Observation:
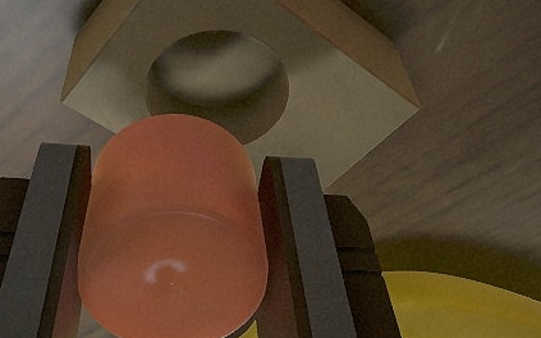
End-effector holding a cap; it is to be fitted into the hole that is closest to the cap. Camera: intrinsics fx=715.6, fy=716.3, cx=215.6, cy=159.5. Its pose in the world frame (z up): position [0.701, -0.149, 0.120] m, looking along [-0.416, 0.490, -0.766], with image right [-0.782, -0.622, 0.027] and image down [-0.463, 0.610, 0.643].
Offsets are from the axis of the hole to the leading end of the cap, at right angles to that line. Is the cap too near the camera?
No
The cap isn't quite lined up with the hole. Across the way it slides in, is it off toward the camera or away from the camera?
away
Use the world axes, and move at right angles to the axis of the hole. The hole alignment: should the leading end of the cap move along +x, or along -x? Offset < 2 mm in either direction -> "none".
-x
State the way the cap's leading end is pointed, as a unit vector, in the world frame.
[-0.09, 0.14, -0.99]
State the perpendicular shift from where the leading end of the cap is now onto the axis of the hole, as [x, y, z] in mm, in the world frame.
[-5.8, -5.3, 0.0]
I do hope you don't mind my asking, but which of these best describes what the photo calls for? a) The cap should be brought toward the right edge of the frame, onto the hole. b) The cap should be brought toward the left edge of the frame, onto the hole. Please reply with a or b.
a
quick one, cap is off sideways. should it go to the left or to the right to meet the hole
to the right
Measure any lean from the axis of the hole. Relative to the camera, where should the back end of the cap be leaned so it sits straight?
Away from the camera
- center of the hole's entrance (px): (216, 93)
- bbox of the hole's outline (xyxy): [144, 30, 288, 149]
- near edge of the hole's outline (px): (217, 29)
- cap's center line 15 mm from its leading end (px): (173, 240)
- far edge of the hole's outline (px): (216, 149)
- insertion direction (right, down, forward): [-0.03, -0.64, 0.77]
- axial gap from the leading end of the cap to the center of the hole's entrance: 26 mm
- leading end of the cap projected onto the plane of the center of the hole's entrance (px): (176, 96)
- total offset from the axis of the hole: 8 mm
